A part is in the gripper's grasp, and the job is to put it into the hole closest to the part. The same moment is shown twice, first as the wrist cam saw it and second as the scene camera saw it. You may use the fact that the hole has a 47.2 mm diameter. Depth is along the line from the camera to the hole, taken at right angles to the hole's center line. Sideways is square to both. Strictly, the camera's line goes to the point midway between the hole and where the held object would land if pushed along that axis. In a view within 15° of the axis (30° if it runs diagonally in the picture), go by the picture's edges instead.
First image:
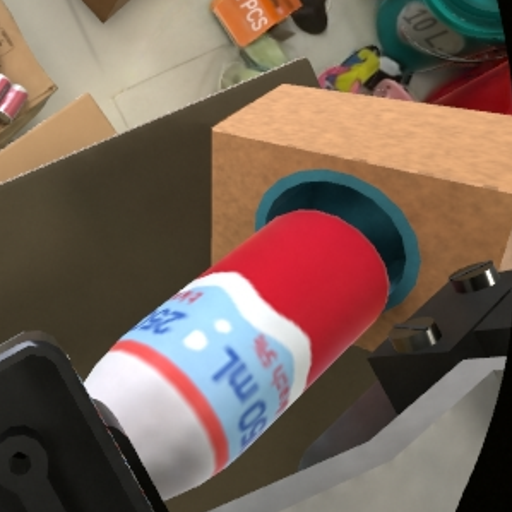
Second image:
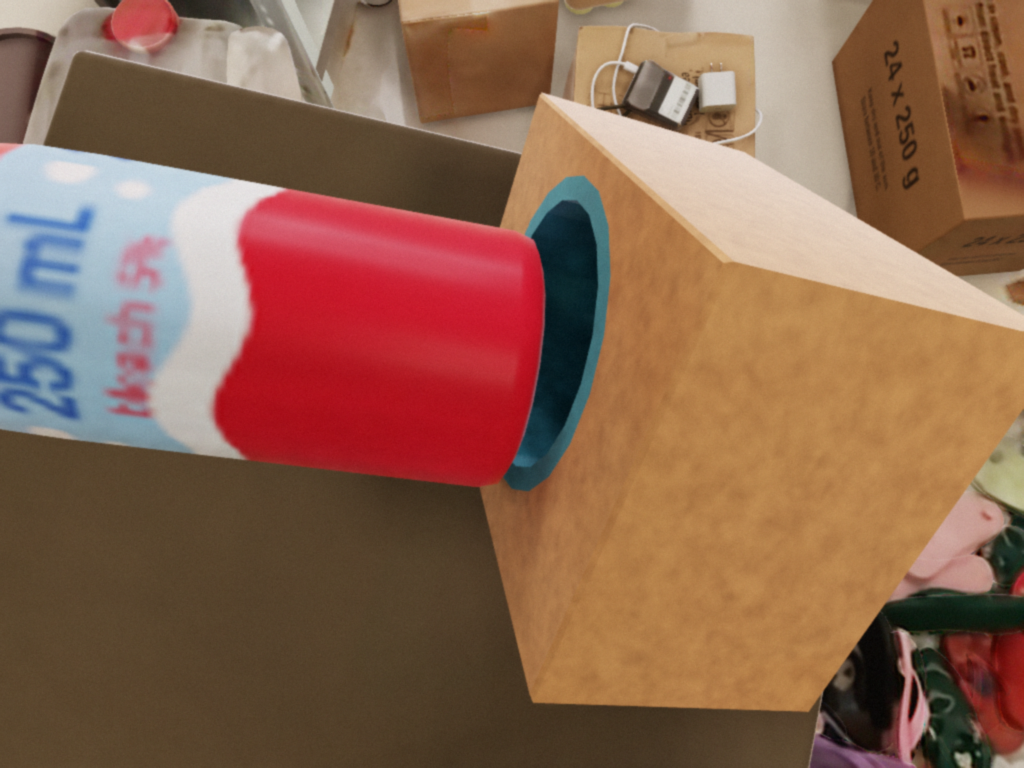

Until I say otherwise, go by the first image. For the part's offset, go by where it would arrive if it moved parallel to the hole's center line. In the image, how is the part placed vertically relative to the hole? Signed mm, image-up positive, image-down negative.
-3.7 mm

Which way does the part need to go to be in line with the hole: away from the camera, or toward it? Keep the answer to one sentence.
It needs to go toward the camera.

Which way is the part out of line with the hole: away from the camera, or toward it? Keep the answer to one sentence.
It is out of line away from the camera.

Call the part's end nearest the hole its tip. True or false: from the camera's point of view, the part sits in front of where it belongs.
False

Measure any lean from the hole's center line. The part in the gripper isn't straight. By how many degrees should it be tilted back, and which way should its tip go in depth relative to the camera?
6°, tip away from the camera
